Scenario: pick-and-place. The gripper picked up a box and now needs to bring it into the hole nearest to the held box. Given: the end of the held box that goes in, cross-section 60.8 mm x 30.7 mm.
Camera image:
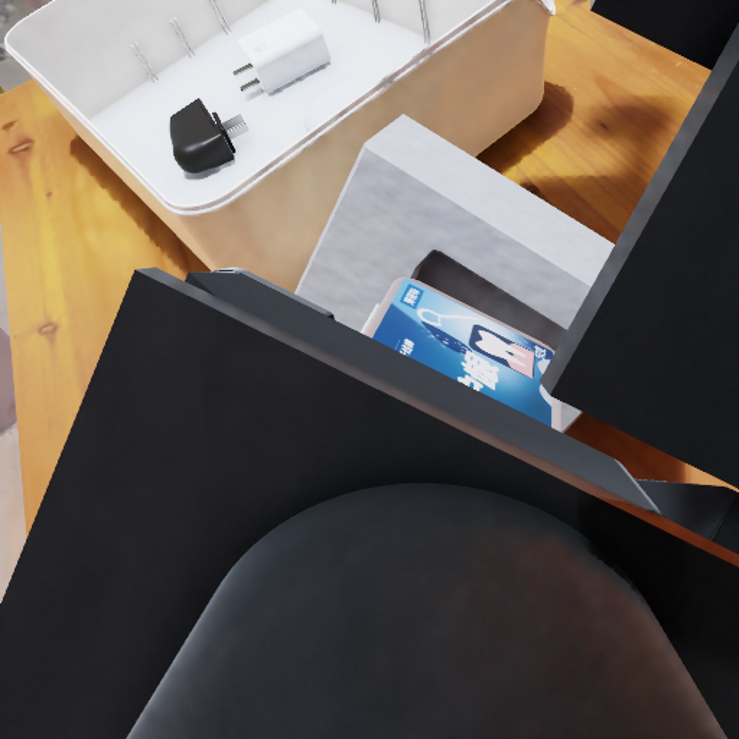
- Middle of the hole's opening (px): (484, 329)
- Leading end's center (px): (459, 345)
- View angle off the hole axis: 30°
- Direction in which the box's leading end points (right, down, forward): [0.23, -0.48, 0.85]
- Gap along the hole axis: 1.5 cm
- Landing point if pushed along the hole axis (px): (470, 324)
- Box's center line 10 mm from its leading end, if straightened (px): (452, 361)

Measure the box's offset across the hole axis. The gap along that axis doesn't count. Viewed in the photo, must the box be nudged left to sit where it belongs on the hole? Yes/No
No

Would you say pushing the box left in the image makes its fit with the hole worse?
Yes

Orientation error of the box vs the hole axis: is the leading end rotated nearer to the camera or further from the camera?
Further

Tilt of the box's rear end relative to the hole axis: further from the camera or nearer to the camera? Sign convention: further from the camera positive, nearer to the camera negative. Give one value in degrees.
-5

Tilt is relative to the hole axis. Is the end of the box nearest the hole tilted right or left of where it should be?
left

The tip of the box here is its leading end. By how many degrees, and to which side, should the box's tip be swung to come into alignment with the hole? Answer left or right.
5 degrees, right

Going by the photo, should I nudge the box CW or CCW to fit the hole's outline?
Nudge it 4° CW.

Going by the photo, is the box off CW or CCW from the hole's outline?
It's off 4° CCW.
